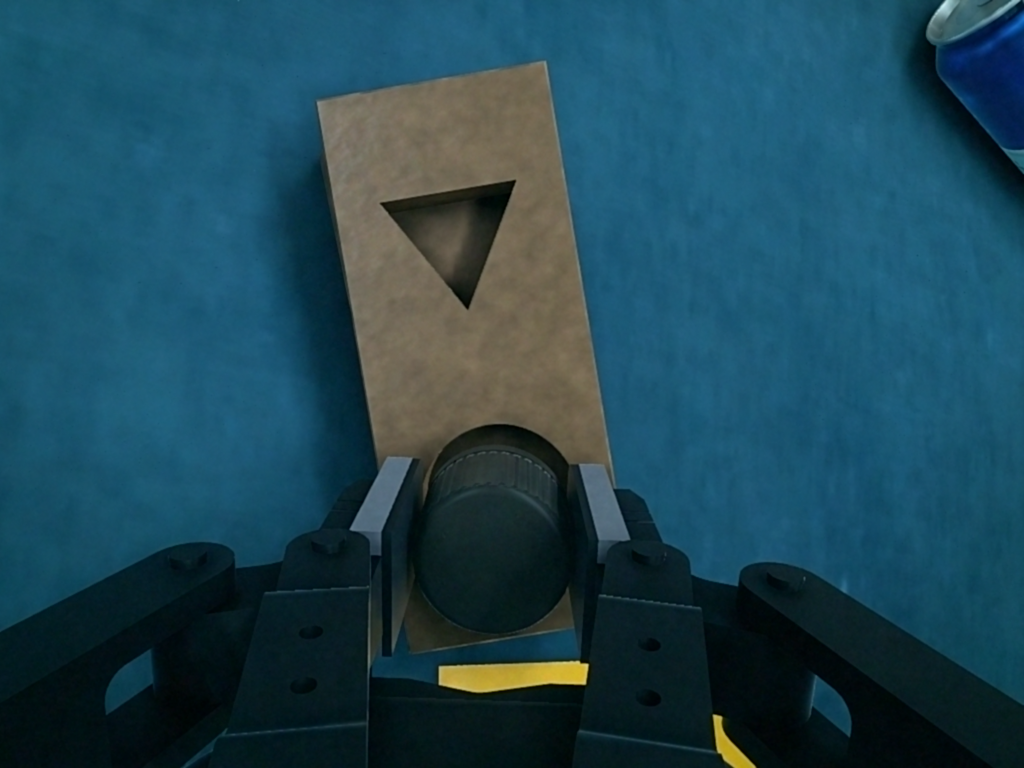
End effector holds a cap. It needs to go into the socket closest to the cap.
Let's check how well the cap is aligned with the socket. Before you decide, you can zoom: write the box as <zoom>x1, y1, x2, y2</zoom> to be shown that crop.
<zoom>350, 360, 680, 690</zoom>
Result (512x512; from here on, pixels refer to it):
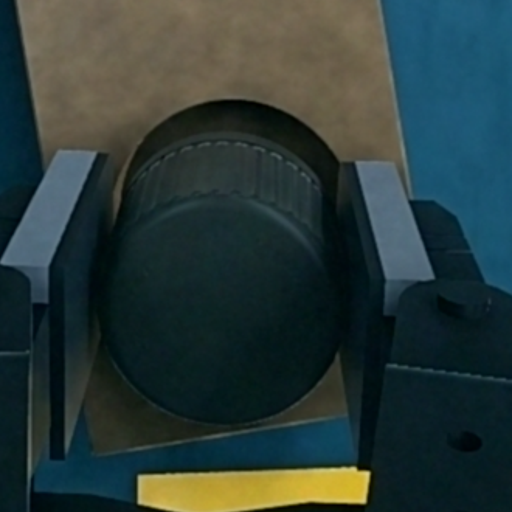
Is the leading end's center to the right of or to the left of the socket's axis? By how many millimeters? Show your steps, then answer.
Leading end at x=227, y=242, socket at x=233, y=228
Gap along the axis ≈ 11.0 mm
Pushed straight in, it lands at x=229, y=226
Its miss has a component of 4.0 px to the left
Scale that way ≈ 7.16 px/mm
Offset = 4.0 / 7.16 = 0.6 mm
Answer: 0.6 mm left
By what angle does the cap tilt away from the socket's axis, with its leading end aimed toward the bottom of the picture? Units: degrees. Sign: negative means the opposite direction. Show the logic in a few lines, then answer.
Leading end at x=227, y=242
10 mm back along its center line: x=224, y=277
If it were straight, that would be at x=225, y=258
The difference has a component of 20.2 px toward the bottom of the picture
At about 8.15 px/mm, that's 20.2 / 8.15 = 2.5 mm
Its rear end leans asin(2.5 / 10) = 14° that way, so its leading end points toward the top of the picture
Answer: -14
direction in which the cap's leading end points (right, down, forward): [0.02, -0.27, 0.96]
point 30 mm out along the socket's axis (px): x=227, y=276
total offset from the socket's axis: 0.6 mm
